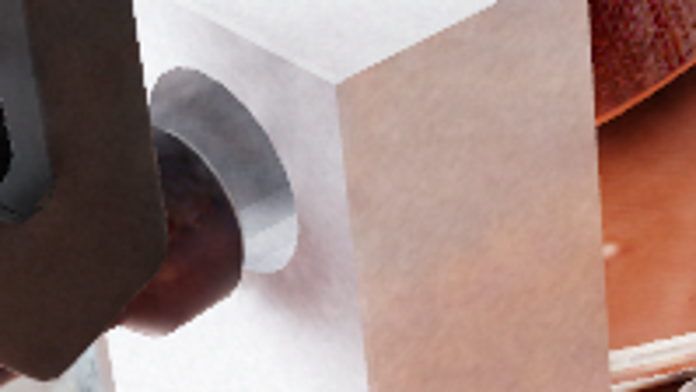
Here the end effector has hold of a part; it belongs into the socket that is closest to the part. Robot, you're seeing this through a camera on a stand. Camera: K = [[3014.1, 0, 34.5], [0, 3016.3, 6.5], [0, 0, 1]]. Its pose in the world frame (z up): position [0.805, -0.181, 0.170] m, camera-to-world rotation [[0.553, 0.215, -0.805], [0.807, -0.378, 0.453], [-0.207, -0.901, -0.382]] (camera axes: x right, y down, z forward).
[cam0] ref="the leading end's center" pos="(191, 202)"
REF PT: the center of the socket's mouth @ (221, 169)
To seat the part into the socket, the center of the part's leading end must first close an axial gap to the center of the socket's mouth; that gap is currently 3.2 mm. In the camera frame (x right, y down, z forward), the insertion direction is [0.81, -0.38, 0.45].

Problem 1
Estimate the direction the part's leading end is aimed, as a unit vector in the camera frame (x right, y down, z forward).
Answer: [0.80, -0.41, 0.44]
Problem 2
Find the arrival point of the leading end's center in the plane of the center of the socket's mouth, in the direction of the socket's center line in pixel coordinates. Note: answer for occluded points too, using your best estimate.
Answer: (222, 186)
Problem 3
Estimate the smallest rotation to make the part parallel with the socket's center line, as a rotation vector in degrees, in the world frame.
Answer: [-2, 0, 0]
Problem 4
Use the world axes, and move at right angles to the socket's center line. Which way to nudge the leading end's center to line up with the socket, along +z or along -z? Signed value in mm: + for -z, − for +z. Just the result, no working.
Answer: -1.7
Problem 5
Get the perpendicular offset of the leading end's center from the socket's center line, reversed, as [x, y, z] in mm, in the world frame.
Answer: [0.4, 0.0, 1.7]
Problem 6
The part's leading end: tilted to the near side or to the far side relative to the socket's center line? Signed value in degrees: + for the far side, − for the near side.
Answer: -1
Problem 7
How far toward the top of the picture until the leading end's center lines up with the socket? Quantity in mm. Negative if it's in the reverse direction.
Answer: 1.3
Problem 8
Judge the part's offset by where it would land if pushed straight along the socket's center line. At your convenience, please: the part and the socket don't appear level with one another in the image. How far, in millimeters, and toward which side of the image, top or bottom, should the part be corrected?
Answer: Toward the top, 1.3 mm
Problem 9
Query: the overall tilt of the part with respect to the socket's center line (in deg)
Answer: 2
